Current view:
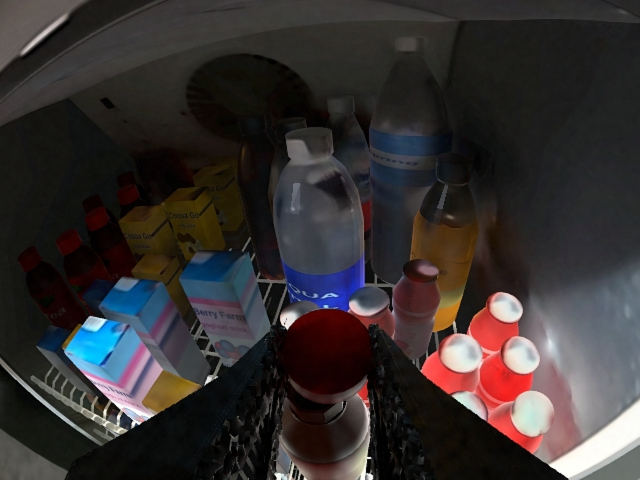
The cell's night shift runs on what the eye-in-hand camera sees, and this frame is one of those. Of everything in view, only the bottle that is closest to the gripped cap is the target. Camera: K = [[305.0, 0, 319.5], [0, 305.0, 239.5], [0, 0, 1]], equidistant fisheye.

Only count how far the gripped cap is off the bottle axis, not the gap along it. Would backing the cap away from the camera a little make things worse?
No

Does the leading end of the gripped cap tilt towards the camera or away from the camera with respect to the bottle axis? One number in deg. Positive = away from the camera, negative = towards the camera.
19

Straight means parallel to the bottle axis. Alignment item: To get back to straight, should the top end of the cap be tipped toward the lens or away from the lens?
The top end should be tipped 19° away from the lens.

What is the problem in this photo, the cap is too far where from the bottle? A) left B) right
B

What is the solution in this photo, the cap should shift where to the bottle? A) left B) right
A

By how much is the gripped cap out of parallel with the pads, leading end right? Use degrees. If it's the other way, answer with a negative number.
0
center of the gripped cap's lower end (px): [328, 361]
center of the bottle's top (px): [314, 388]
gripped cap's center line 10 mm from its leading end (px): [327, 353]
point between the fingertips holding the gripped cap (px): [327, 340]
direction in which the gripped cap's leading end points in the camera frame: [0.04, 0.61, 0.79]
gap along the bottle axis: 24.1 mm
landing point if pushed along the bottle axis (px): [332, 391]
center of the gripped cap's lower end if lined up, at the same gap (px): [307, 357]
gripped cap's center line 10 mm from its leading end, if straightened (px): [326, 345]
